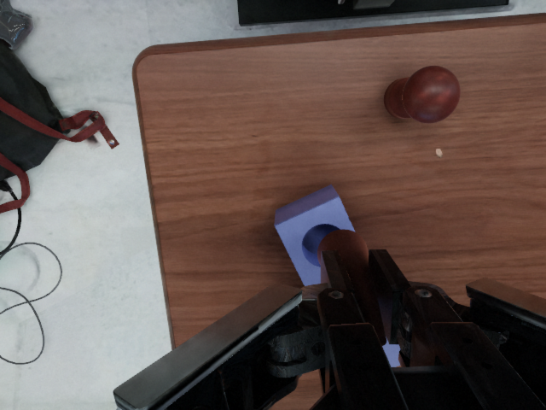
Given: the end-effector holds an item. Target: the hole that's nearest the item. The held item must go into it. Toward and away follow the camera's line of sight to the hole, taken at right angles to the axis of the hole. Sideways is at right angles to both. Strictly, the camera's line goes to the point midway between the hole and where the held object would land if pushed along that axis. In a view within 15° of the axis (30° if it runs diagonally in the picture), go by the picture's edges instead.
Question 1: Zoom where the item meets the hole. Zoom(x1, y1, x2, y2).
zoom(260, 160, 480, 380)
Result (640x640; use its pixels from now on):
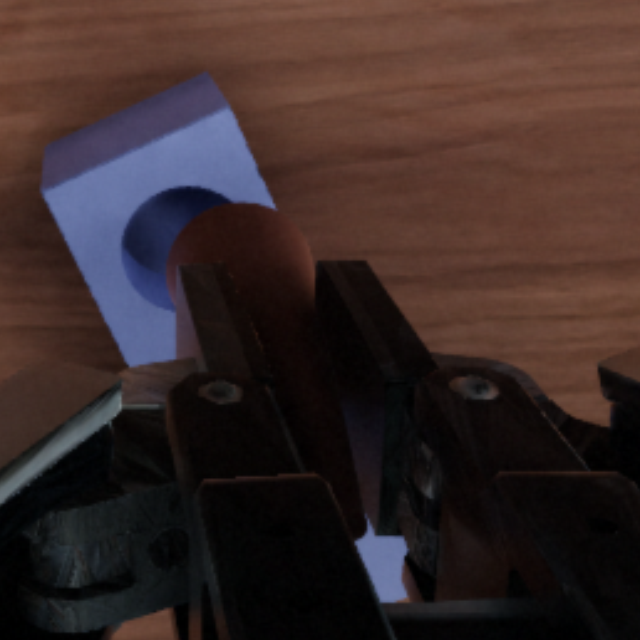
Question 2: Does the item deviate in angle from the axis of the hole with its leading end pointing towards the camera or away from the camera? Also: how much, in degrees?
towards, 1°
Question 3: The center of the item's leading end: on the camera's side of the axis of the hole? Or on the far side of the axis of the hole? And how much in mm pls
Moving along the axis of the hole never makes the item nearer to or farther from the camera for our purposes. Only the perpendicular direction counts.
camera's side, 5 mm
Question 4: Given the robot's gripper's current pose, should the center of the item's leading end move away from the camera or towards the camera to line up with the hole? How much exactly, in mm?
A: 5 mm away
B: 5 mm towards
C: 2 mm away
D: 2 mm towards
A
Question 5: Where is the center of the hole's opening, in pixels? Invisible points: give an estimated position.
x=187, y=250
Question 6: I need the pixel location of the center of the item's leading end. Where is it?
x=238, y=272
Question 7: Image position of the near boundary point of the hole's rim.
x=165, y=190
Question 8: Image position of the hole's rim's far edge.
x=208, y=309
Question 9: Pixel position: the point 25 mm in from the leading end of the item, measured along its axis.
x=265, y=332
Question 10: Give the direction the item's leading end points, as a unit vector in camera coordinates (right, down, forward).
[0.01, -0.24, 0.97]
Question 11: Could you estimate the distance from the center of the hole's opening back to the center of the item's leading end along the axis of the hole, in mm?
32 mm
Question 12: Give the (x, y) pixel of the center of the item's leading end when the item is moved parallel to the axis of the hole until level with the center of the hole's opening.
x=215, y=215
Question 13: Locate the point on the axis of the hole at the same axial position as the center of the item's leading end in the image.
x=205, y=311
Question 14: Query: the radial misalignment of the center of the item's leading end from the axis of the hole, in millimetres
9 mm
